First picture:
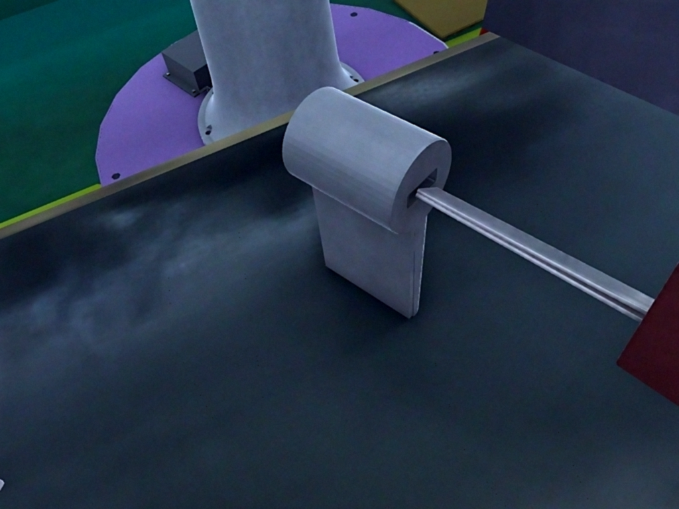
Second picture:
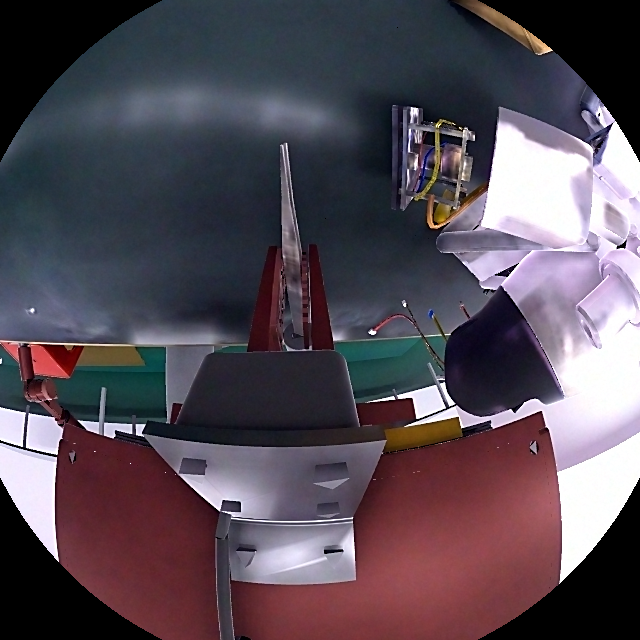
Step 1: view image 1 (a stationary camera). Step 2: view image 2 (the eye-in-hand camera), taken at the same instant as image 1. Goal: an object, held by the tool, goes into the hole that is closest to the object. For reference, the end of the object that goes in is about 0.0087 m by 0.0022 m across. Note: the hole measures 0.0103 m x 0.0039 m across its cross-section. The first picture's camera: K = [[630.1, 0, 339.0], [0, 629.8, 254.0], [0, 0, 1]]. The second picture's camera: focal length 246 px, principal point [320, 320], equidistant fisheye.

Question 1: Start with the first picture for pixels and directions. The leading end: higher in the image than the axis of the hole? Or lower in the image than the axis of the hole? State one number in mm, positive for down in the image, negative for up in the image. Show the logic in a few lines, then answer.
Leading end at [426, 191], hole at [422, 188]
Gap along the axis ≈ 1.5 mm
Pushed straight in, it lands at [420, 188]
Its miss has a component of 1.3 px down in the image
Scale that way ≈ 4.44 px/mm
Offset = 1.3 / 4.44 = 0.3 mm
Final answer: 0.3

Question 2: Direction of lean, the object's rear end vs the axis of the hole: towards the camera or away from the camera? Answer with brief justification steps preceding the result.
If it were straight, the object would be seen about 67° from end-on
It's seen about 63° from end-on
Its rear end leans 67 - 63 = 4° towards the camera, so its leading end points away from the camera
Final answer: towards

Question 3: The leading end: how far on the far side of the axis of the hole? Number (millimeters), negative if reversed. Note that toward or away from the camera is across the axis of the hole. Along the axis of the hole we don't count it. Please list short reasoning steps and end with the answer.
The first picture: leading end at [426, 191], hole at [422, 188]
The second picture: leading end at [300, 333], hole at [299, 334]
Let g be the gap along the axis, d the offset away from the first picture's camera, and s the offset downward in the first picture
s ≈ 0.3 mm
In the first picture it looks 1.2 mm out along the axis: 0.92 g + 0.39 d = 1.2
In the second picture it looks 0.5 mm across the axis (right is positive): -0.6 d + 0.8 s = 0.5
Solving: g = 1.5 mm, d = -0.4 mm
Final answer: -0.4

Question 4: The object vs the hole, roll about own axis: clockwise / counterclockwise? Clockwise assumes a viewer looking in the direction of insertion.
clockwise

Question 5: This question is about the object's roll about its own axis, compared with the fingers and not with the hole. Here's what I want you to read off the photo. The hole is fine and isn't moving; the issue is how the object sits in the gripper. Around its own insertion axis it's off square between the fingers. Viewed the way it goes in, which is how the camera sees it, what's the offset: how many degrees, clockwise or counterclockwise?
25 degrees clockwise
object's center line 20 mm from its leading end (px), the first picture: [500, 232]
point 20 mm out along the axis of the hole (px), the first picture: [498, 227]
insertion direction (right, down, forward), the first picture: [-0.76, -0.47, 0.45]
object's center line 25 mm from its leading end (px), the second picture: [298, 314]
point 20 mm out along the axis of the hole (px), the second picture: [295, 318]
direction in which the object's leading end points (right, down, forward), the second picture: [-0.03, 0.51, 0.86]
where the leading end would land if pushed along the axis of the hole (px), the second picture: [300, 334]

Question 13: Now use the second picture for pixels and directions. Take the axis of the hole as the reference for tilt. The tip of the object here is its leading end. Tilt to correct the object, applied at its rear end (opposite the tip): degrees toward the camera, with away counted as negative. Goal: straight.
-3°

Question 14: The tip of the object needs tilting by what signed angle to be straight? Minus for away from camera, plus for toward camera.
+3°
